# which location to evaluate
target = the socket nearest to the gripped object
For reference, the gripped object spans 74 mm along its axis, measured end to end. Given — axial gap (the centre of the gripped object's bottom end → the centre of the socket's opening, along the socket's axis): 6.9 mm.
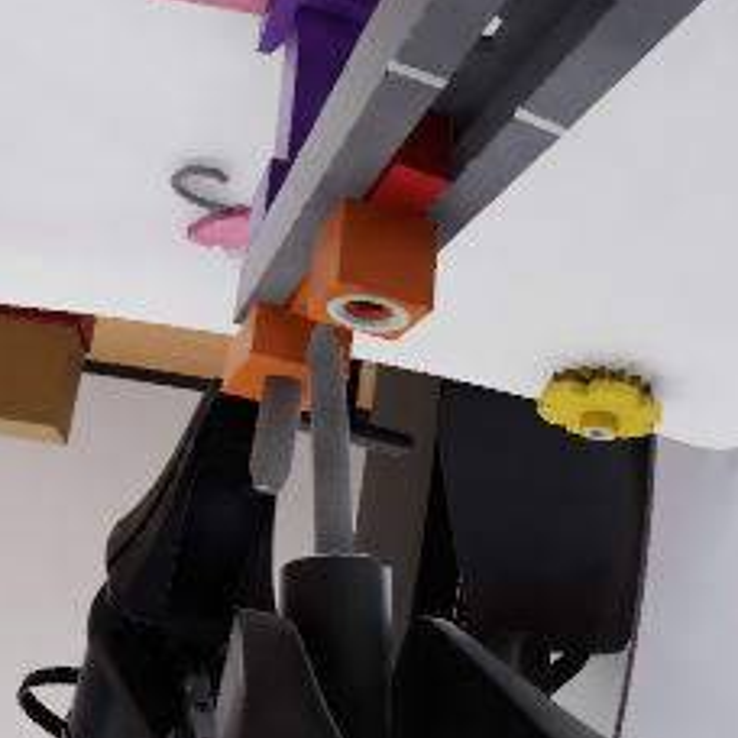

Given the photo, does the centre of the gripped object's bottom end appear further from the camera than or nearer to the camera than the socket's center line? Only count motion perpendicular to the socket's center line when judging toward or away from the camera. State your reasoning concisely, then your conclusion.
Leading end at [322, 324], socket at [368, 314]
Gap along the axis ≈ 6.9 mm
Pushed straight in, it lands at [326, 287]
Its miss has a component of 20.5 px nearer to the camera
Scale that way ≈ 2.42 px/mm
Offset = 20.5 / 2.42 = 8.5 mm
=> Nearer

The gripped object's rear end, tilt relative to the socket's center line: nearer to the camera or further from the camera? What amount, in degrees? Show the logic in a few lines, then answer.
If it were straight, the gripped object would be seen about 67° from end-on
It's seen about 62° from end-on
Its rear end leans 67 - 62 = 5° nearer to the camera, so its leading end points further from the camera
=> Nearer, 5°
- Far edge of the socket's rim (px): [366, 325]
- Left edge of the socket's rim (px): [339, 310]
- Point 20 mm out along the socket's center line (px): [356, 420]
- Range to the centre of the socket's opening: 14.7 cm
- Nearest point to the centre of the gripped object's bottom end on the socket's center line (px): [364, 349]
